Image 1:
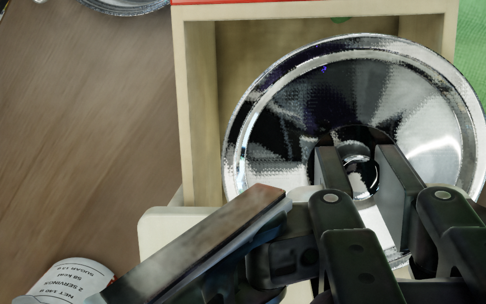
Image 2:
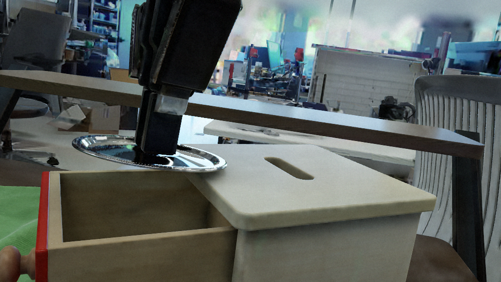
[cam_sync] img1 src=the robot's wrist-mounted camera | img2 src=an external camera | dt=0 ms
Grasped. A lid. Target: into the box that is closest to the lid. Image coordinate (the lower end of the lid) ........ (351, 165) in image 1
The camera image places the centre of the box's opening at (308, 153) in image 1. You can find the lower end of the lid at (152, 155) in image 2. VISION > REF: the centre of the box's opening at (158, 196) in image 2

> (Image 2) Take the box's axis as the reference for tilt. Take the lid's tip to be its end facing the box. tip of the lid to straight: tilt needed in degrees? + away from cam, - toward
+4.8°
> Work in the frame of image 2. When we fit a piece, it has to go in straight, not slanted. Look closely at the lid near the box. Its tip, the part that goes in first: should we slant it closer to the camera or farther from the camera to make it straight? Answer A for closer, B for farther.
B
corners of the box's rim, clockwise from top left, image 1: (182, 20), (445, 12), (421, 273), (198, 266)
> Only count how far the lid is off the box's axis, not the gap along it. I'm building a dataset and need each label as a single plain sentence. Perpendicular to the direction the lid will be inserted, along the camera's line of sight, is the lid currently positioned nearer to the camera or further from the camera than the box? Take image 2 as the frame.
It is positioned further from the camera.
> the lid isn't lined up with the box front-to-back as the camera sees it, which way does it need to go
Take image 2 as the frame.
forward, toward the camera
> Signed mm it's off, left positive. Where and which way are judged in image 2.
5.7 mm
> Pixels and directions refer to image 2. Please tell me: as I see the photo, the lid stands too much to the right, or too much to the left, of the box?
Too much to the left
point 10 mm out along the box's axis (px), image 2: (159, 181)
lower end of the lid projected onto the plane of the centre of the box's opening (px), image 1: (344, 148)
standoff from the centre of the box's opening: 22.8 mm
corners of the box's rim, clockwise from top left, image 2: (59, 173), (212, 170), (273, 223), (62, 242)
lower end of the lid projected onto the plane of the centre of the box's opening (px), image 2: (150, 188)
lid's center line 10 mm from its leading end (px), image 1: (356, 176)
